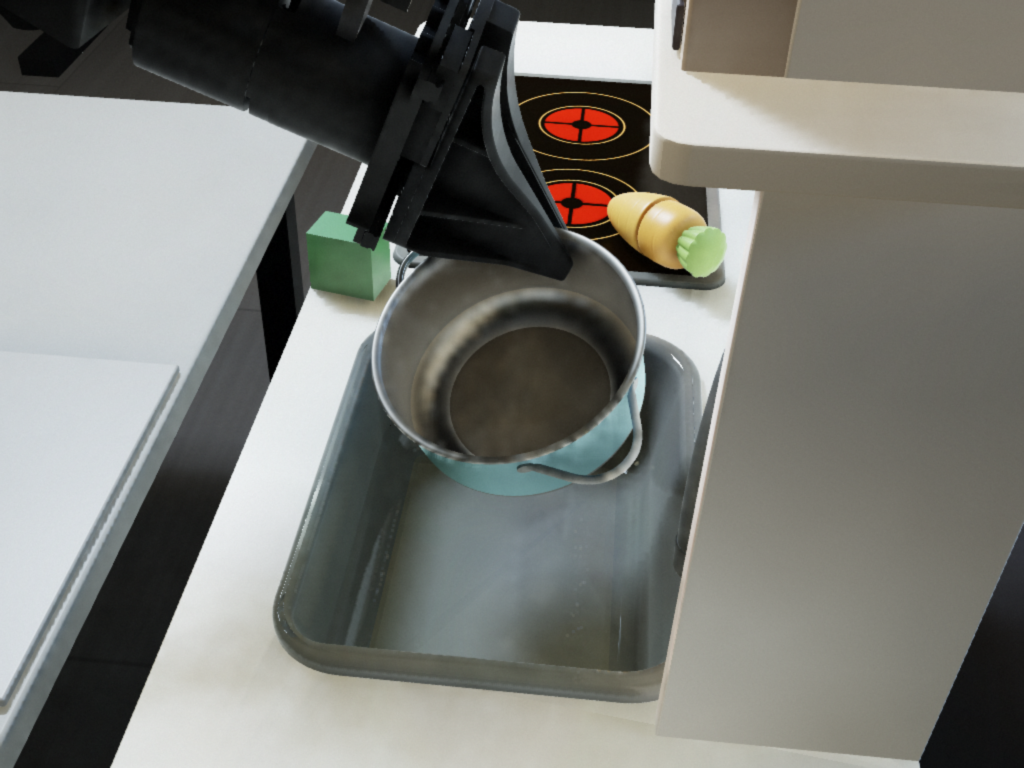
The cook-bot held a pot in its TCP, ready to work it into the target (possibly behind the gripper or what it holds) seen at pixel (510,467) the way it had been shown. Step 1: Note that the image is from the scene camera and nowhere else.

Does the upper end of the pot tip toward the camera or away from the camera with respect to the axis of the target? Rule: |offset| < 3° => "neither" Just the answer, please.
toward

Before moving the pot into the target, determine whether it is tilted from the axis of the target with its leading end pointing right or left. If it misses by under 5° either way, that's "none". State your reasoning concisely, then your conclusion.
Leading end at [529, 396]
50 mm back along its center line: [506, 340]
If it were straight, that would be at [533, 308]
The difference has a component of 25.1 px left
At about 2.28 px/mm, that's 25.1 / 2.28 = 11.0 mm
Its upper end leans asin(11.0 / 50) = 13° that way, so its leading end points right
Answer: right

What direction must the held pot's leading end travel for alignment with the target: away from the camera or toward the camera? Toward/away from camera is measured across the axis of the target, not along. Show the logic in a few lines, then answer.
Leading end at [529, 396], target at [510, 467]
Gap along the axis ≈ 23.5 mm
Pushed straight in, it lands at [527, 434]
Its miss has a component of 33.4 px away from the camera
Scale that way ≈ 1.39 px/mm
Offset = 33.4 / 1.39 = 24.0 mm
Answer: toward

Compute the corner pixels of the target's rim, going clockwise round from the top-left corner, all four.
[377, 316], [686, 340], [696, 679], [271, 639]

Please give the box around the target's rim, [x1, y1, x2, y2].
[271, 316, 696, 679]

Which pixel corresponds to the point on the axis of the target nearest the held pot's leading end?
[511, 428]

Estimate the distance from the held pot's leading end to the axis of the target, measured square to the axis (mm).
25.1
